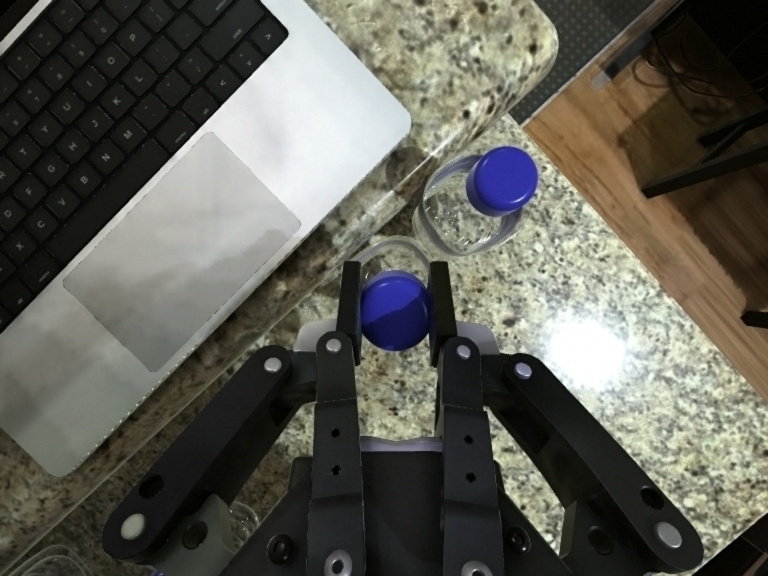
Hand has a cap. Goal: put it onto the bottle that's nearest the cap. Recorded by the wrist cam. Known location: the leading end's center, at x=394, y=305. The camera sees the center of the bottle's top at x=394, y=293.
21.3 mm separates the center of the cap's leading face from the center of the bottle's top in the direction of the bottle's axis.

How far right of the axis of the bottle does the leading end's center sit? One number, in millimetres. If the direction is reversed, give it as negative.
-0.3
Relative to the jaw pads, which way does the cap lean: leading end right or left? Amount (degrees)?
0 degrees
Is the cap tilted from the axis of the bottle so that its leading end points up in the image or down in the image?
up
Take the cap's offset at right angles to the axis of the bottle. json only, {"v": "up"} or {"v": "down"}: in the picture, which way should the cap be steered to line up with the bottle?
{"v": "up"}
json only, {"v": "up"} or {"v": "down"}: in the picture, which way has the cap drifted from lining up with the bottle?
{"v": "down"}
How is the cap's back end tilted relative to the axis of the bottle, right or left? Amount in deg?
1 degree left
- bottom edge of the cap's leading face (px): x=394, y=339
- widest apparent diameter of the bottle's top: 52 px
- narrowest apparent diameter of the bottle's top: 50 px
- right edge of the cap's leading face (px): x=430, y=305
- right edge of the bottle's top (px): x=420, y=293
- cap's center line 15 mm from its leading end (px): x=395, y=313
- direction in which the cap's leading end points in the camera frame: [0.02, -0.18, 0.98]
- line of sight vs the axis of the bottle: 3 degrees
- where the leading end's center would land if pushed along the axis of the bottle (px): x=394, y=301
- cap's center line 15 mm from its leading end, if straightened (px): x=395, y=308
